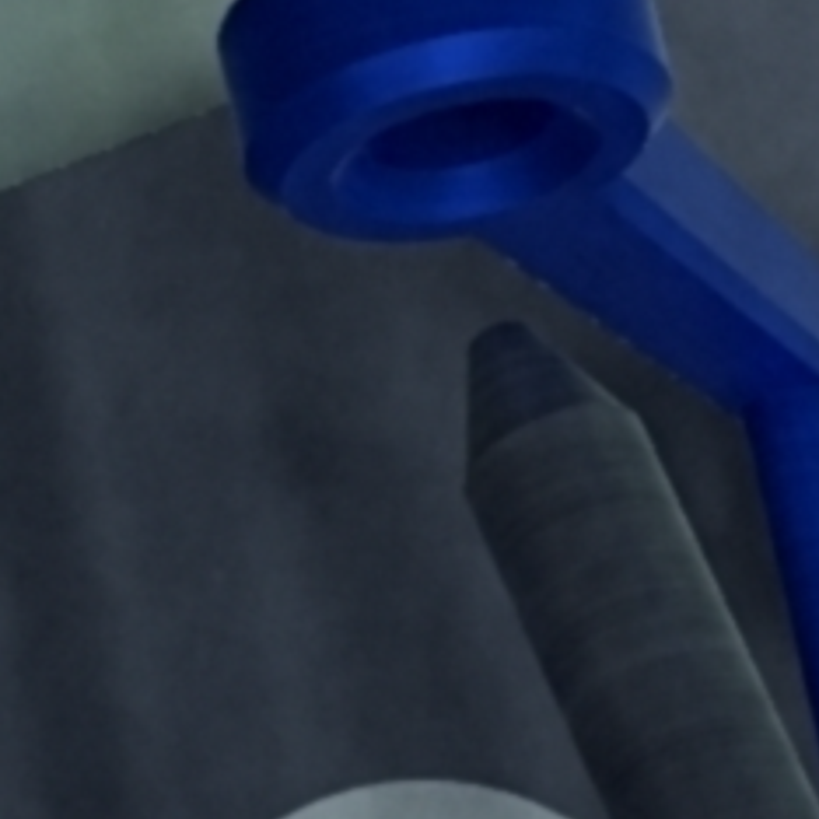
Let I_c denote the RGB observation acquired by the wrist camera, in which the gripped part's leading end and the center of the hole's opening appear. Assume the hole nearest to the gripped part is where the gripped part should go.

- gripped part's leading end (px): [496, 337]
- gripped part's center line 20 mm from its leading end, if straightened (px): [565, 641]
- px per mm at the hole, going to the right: 15.6
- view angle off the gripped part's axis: 61°
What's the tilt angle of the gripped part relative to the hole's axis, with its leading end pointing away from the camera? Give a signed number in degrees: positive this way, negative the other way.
10
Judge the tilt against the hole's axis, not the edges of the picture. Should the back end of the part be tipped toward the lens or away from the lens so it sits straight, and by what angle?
Away from the lens, 10°
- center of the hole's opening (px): [467, 163]
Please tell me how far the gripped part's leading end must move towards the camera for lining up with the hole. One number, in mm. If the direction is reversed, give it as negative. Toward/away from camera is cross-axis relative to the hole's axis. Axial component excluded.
-1.6
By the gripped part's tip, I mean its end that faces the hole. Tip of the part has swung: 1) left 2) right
1
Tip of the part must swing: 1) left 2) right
2
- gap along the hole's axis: 12.2 mm
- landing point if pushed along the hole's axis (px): [455, 155]
